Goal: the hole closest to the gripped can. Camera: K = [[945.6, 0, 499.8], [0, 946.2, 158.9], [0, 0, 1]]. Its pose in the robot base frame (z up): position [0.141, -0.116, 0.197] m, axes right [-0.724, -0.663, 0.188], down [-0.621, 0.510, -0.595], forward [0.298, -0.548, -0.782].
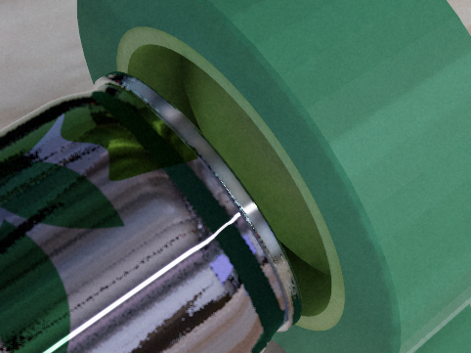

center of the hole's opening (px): [225, 187]
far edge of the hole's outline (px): [185, 212]
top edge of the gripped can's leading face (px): [107, 75]
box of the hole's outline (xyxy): [127, 44, 331, 316]
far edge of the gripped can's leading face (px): [173, 220]
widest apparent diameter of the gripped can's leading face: 310 px
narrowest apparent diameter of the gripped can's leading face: 80 px
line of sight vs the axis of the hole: 71°
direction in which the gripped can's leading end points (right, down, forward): [0.67, -0.55, 0.50]
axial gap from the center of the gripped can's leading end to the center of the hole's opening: 4.8 mm
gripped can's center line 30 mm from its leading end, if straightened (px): [36, 308]
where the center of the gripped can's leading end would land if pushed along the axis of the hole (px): [225, 187]
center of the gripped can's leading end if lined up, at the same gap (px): [202, 202]

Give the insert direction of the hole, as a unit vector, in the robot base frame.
[0.00, -1.00, 0.00]

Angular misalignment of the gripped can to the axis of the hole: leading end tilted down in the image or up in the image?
up

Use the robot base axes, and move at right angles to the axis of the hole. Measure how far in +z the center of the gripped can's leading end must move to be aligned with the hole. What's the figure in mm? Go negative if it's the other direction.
-0.1

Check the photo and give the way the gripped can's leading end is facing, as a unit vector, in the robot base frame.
[0.01, -1.00, 0.07]

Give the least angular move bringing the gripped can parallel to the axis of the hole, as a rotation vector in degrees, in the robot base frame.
[4, 0, 0]

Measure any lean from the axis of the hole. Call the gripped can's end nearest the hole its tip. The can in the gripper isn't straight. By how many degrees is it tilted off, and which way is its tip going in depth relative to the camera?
3°, tip toward the camera
